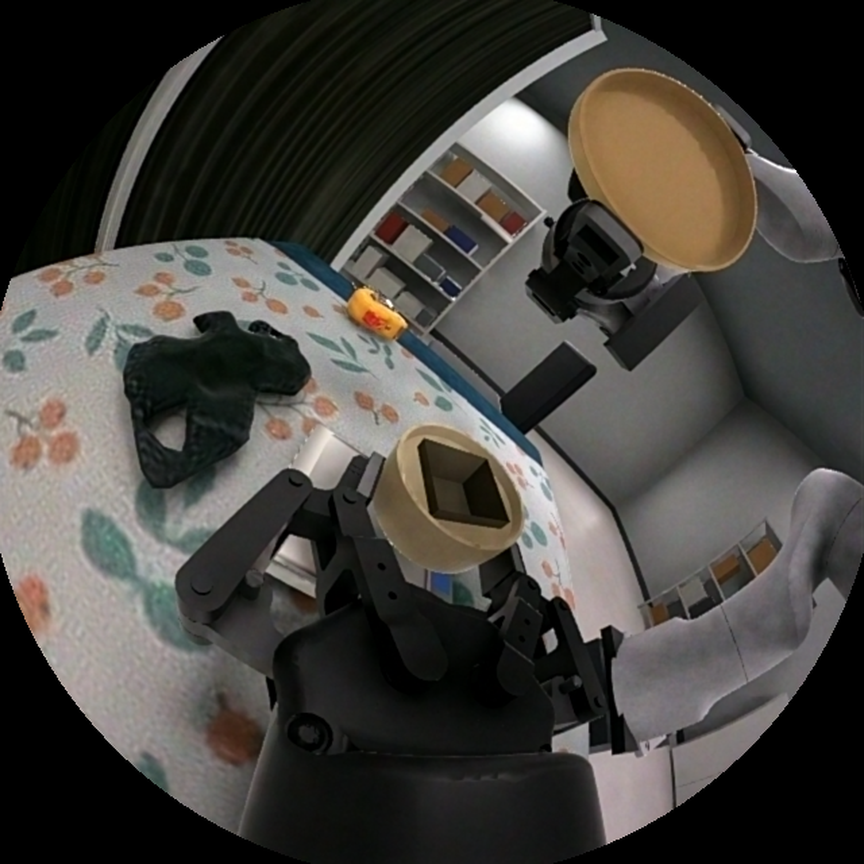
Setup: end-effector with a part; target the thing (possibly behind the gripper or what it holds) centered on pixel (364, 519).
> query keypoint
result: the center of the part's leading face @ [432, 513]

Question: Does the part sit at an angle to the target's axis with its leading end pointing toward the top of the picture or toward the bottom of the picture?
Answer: down
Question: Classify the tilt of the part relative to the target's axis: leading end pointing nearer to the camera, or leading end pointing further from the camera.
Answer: further
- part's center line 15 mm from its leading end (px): [450, 496]
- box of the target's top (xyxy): [244, 421, 436, 630]
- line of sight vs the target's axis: 43.0°
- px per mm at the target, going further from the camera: 1.3
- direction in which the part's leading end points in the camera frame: [-0.52, 0.67, 0.52]
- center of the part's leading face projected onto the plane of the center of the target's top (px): [387, 545]
